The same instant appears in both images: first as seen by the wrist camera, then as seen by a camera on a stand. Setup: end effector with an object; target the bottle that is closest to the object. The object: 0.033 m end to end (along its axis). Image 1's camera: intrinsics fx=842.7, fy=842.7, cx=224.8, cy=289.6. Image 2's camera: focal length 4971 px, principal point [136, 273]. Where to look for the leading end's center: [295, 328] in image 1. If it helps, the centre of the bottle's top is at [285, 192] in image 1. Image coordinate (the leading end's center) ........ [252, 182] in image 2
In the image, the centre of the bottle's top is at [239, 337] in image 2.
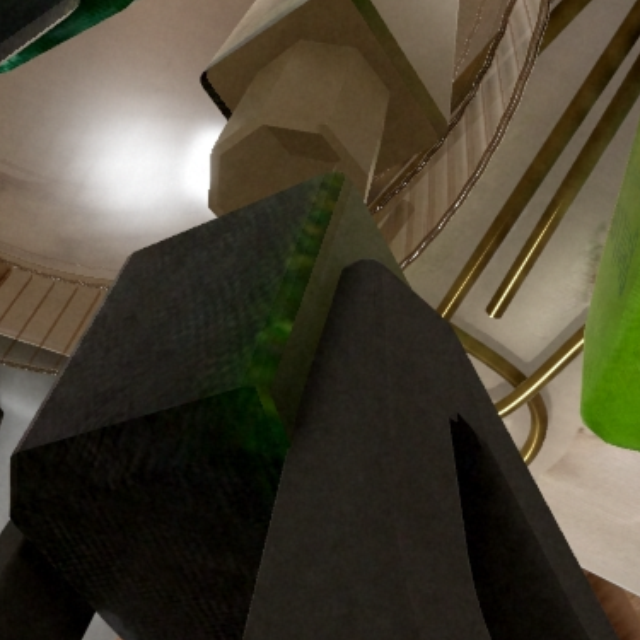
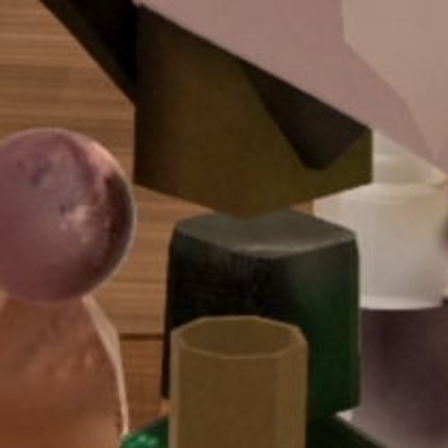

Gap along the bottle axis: 29.4 mm
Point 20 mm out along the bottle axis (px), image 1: [252, 271]
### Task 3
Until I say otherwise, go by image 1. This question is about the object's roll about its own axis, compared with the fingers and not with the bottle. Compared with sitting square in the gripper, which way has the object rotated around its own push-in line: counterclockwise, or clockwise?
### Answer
It has rotated clockwise, by 8 degrees.
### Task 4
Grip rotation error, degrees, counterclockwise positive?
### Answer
-8°
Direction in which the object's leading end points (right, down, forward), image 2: [-0.01, 0.95, 0.32]
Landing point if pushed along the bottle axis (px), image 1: [335, 199]
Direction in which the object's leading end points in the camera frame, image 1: [0.24, -0.58, 0.78]
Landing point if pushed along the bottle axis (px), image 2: [248, 350]
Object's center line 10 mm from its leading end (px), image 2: [253, 124]
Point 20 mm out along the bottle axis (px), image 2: [242, 224]
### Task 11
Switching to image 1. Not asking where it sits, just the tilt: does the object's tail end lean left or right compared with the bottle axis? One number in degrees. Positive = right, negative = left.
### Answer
1
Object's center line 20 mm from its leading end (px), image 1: [256, 462]
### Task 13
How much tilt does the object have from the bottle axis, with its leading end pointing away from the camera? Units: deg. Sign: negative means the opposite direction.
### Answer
-1
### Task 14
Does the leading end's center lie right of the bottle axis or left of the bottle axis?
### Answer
Right
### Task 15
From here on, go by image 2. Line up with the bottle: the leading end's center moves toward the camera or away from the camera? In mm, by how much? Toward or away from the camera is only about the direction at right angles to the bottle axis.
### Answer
6.8 mm away
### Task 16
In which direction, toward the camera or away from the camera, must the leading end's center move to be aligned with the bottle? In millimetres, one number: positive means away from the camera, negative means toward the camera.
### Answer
6.8
